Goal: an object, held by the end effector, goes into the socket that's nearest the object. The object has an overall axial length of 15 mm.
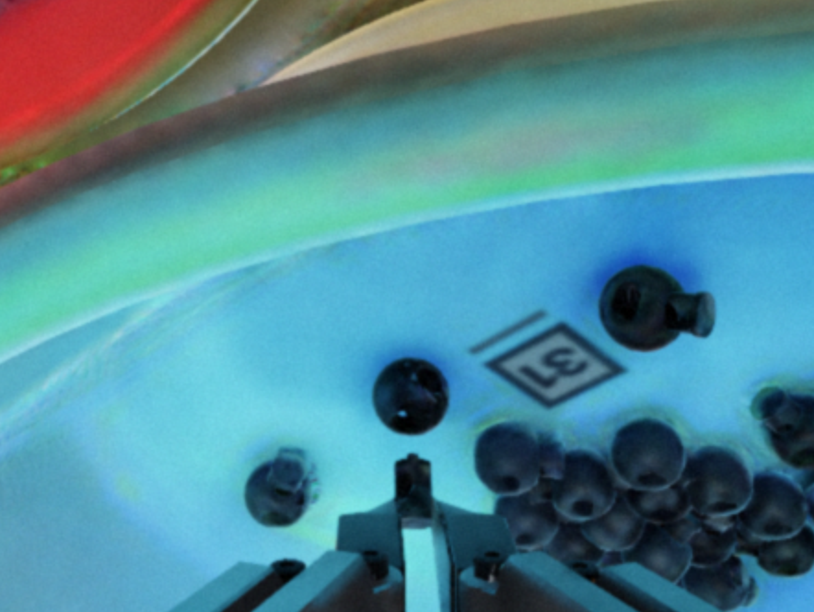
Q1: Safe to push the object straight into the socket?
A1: Not yet. Tilt the object's tail end 12 degrees toward the viewer, pivoting on its leading end. Move the object 0.16 cm toward the viewer. Then guide it straight in.
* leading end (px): (412, 455)
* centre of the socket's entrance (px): (411, 421)
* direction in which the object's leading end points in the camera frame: [0.00, -0.84, 0.54]
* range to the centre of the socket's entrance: 23.8 cm
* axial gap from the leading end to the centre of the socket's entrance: 0.77 cm
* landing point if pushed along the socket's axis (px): (411, 425)
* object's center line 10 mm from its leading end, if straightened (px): (412, 495)
